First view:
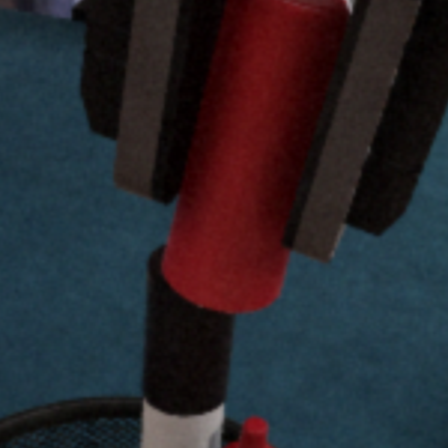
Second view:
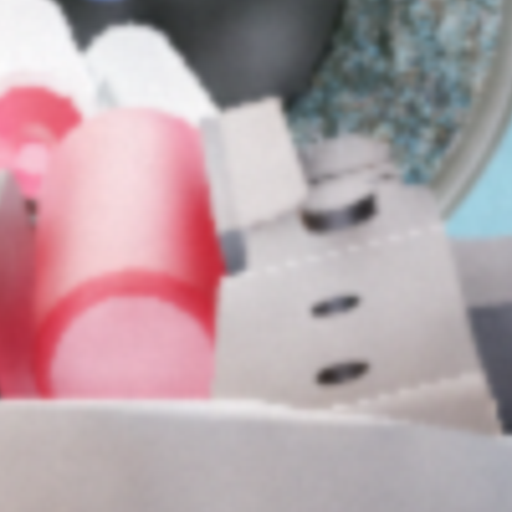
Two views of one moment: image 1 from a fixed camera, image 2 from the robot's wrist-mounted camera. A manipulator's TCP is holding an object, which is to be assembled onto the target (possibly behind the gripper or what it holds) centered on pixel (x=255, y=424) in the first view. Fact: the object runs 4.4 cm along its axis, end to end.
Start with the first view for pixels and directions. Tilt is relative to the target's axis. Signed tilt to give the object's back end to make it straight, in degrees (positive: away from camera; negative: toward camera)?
-2.6°
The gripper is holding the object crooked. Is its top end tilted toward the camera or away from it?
away
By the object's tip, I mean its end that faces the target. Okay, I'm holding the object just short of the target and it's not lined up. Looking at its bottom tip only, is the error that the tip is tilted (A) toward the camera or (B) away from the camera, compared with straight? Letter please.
A
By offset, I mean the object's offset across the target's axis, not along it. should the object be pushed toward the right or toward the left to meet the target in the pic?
toward the right
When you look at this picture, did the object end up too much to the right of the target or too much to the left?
left
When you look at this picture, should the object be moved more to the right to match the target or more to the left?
right
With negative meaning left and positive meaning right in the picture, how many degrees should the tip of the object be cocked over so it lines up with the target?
8.6°
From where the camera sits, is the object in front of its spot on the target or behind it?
behind
